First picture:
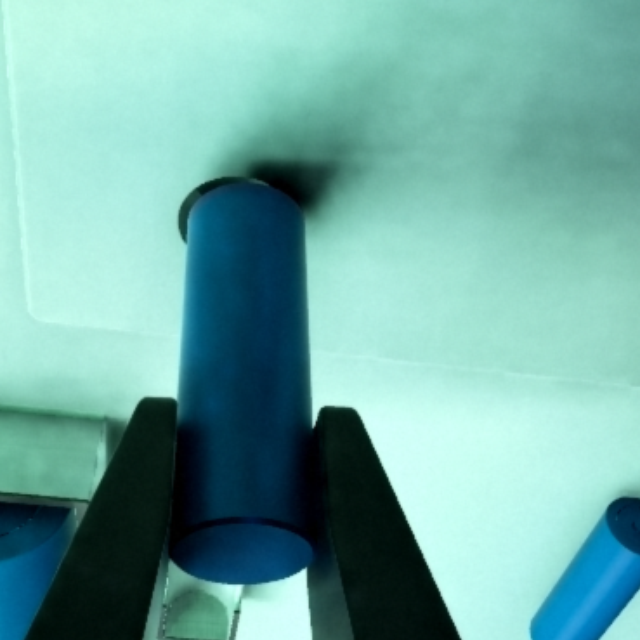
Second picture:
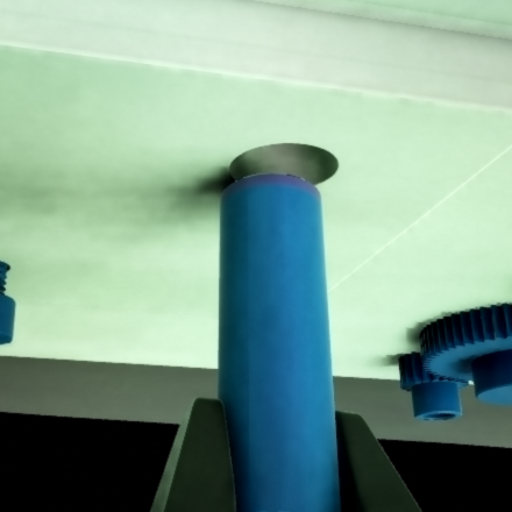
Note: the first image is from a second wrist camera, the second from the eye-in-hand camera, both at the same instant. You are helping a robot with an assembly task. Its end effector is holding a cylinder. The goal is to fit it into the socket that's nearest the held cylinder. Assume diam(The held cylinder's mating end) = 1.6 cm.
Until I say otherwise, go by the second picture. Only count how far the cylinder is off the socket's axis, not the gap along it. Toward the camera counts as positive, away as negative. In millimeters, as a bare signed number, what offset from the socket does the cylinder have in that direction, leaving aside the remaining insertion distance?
-3
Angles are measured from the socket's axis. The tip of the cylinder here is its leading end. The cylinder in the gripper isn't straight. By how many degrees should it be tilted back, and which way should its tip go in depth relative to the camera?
6.9°, tip toward the camera
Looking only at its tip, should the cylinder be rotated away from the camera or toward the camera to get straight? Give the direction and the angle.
Toward the camera, 6.9°
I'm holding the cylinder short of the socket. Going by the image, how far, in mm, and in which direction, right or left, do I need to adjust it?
2 mm, right
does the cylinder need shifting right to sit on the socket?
yes
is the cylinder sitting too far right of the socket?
no
